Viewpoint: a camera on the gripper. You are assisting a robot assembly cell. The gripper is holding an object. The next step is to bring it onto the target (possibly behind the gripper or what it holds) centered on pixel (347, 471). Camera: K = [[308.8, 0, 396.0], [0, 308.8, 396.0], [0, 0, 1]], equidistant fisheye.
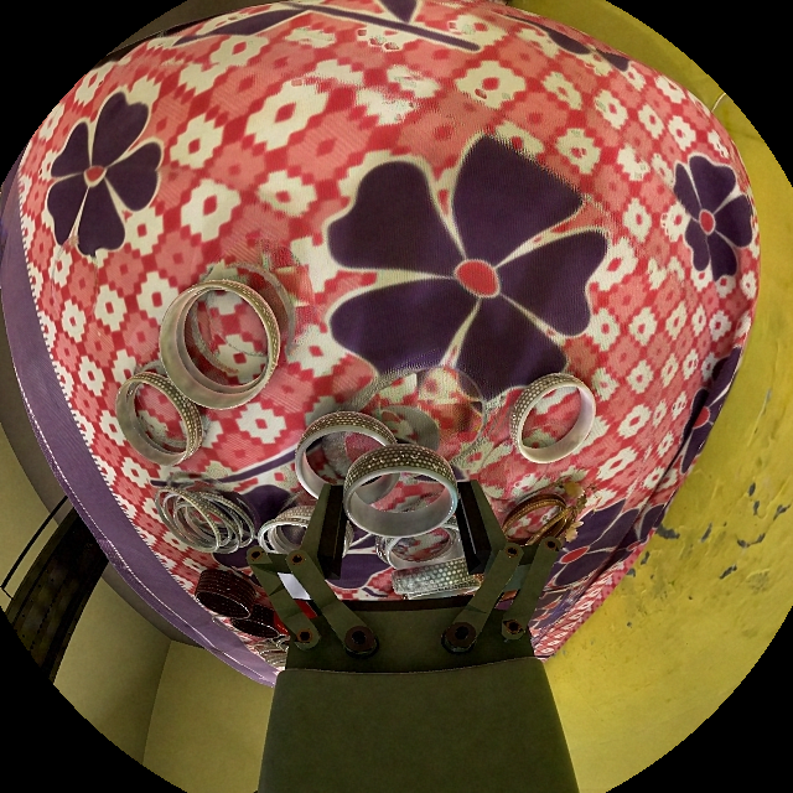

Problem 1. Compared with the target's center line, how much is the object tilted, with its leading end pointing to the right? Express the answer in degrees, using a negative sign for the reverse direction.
3
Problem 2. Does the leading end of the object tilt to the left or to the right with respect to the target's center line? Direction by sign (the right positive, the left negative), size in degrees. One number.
3
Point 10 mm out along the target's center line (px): (346, 482)
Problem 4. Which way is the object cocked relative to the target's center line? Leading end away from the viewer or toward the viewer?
Toward
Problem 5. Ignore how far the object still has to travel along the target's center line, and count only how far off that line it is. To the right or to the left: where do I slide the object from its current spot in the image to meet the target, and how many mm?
To the left, 31.2 mm
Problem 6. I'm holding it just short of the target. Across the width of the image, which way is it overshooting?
To the right.
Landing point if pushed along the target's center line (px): (399, 477)
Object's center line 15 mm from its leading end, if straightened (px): (402, 500)
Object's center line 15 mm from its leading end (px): (400, 502)
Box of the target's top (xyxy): [294, 426, 400, 508]
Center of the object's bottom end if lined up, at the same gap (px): (346, 477)
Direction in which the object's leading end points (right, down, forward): [-0.02, -0.52, 0.85]
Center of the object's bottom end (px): (399, 483)
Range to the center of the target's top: 18.7 cm
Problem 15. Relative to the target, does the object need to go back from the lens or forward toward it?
Forward toward the lens, 5.9 mm.
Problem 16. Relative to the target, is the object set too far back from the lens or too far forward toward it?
Too far back from the lens, 5.9 mm.
